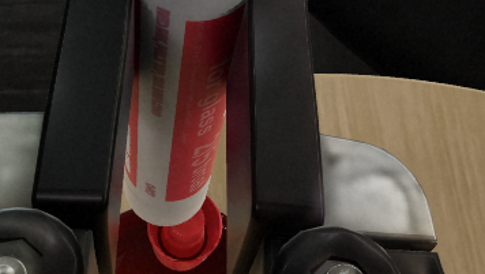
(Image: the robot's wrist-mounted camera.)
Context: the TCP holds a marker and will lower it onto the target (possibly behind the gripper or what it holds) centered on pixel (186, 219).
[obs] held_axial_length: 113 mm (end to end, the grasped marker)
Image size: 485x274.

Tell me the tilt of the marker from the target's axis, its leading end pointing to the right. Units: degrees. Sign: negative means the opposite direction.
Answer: -1

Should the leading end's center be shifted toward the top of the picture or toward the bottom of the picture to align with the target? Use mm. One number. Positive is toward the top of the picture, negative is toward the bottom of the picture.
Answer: -3

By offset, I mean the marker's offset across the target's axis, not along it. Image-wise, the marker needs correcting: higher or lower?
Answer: Lower

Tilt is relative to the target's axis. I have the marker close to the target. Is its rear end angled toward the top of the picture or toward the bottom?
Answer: Top

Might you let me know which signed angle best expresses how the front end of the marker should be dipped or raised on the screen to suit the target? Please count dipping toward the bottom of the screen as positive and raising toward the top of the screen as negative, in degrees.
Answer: -3°
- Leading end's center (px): (165, 187)
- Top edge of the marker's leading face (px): (166, 149)
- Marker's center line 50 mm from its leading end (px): (177, 82)
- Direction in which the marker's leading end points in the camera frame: [-0.09, 0.47, 0.88]
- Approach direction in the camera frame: [-0.08, 0.43, 0.90]

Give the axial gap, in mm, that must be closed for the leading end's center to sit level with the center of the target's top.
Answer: Unclear from nearly end-on: about 6 to 24 mm. A look from the side would help.
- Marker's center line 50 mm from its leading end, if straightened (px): (174, 96)
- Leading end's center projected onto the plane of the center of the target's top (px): (164, 206)
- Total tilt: 3°
